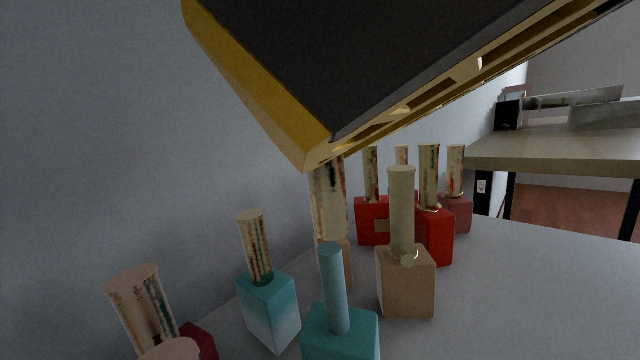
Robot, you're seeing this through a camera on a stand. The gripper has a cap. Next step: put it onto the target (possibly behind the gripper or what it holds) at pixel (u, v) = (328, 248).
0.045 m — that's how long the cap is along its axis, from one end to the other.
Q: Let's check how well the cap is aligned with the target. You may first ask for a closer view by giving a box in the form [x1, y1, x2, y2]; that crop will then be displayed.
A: [270, 130, 400, 260]
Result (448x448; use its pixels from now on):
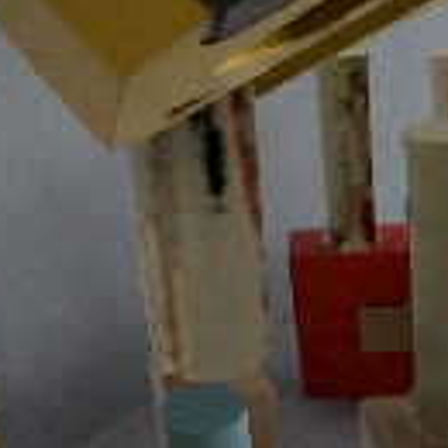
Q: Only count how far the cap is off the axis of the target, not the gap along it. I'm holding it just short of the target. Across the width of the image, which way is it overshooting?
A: To the right.
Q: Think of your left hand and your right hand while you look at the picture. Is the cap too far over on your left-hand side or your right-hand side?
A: It's too far over on the right-hand side.
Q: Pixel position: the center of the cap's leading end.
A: (212, 348)
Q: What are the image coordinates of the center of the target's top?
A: (202, 407)
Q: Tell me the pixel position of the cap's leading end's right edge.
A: (270, 342)
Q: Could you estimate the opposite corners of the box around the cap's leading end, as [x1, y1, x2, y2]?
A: [153, 319, 270, 382]
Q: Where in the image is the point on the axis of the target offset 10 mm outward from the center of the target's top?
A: (192, 324)
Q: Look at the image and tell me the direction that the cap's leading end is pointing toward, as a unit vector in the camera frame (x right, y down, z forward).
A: [0.11, 0.95, 0.28]
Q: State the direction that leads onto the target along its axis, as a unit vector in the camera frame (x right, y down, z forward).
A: [0.12, 0.96, 0.26]
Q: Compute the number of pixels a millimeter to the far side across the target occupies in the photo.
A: 5.4
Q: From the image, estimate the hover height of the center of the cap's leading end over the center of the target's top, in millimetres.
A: 7.0 mm
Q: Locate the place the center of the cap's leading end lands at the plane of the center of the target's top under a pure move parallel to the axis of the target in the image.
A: (219, 406)
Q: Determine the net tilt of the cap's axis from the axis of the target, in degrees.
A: 1°
